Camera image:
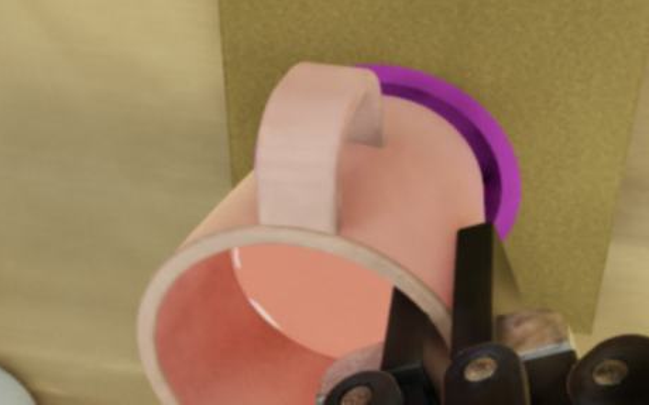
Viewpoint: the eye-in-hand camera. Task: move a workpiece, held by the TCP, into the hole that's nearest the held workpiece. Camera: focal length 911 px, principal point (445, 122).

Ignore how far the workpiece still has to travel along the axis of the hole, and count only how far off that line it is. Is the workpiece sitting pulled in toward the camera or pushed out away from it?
Pulled in toward the camera, 5.6 mm.
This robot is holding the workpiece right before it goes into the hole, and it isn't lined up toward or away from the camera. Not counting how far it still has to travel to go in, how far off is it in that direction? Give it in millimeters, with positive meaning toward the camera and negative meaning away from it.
+5.6 mm
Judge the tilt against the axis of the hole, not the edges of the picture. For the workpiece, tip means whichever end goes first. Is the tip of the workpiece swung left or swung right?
It's swung right.
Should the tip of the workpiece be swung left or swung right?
It should be swung left.
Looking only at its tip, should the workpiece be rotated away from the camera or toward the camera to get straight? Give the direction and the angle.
Toward the camera, 2°
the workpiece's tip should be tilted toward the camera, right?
yes
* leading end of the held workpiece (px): (387, 179)
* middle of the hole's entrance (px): (385, 183)
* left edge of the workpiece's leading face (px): (294, 148)
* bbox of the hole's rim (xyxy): [272, 82, 501, 272]
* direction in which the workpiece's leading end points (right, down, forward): [0.17, -0.47, 0.86]
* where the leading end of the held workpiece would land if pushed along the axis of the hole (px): (390, 166)
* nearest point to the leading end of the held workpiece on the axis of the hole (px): (382, 197)
